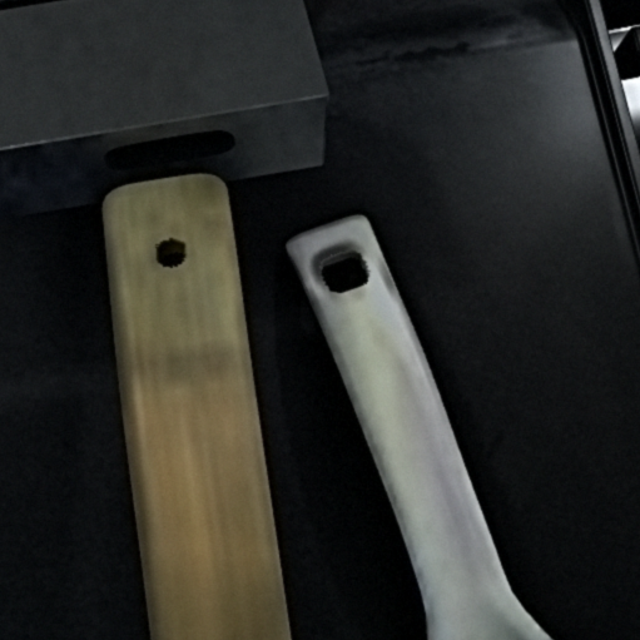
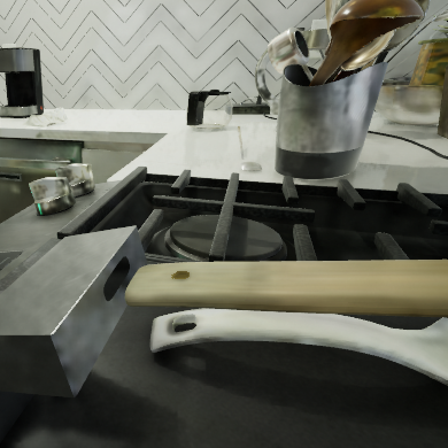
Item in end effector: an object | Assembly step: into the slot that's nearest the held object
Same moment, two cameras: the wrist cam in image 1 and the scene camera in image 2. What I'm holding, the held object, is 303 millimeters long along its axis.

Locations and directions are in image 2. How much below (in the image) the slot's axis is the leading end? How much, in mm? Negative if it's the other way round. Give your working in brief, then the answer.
Leading end at [134, 284], slot at [117, 276]
Gap along the axis ≈ 7.0 mm
Pushed straight in, it lands at [117, 285]
Its miss has a component of 8.5 px toward the bottom of the picture
Scale that way ≈ 2.64 px/mm
Offset = 8.5 / 2.64 = 3.2 mm
Answer: +3.2
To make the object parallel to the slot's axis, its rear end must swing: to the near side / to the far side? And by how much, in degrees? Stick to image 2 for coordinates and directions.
near side, 1°
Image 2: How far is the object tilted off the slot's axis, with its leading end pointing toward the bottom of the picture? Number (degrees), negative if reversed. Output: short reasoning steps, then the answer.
Leading end at [134, 284]
50 mm back along its center line: [286, 282]
If it were straight, that would be at [284, 272]
The difference has a component of 10.6 px toward the bottom of the picture
At about 3.33 px/mm, that's 10.6 / 3.33 = 3.2 mm
Its rear end leans asin(3.2 / 50) = 4° that way, so its leading end points toward the top of the picture
Answer: -4
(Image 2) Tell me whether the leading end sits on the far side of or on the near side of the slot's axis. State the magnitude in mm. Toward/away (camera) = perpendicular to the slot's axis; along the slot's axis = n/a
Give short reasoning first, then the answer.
Image 2: leading end at [134, 284], slot at [117, 276]
Image 1: leading end at [163, 185], slot at [169, 150]
Let g be the gap along the axis, d the offset away from image 2's camera, and s the offset downward in image 2
s ≈ 3.2 mm
In image 2 it looks 5.8 mm out along the axis: 0.91 g + 0.42 d - 0.01 s = 5.8
In image 1 it looks -2.5 mm across the axis (right is positive): 0.9 d - 0.44 s = -2.5
Solving: g = 7.0 mm, d = -1.2 mm
Answer: near side, 1.2 mm
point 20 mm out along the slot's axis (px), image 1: [182, 228]
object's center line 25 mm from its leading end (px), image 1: [177, 291]
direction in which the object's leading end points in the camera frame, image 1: [-0.15, -0.92, 0.35]
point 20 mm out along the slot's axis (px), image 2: [167, 272]
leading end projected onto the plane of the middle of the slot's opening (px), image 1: [159, 159]
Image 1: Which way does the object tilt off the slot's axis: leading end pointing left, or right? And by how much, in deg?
right, 1°
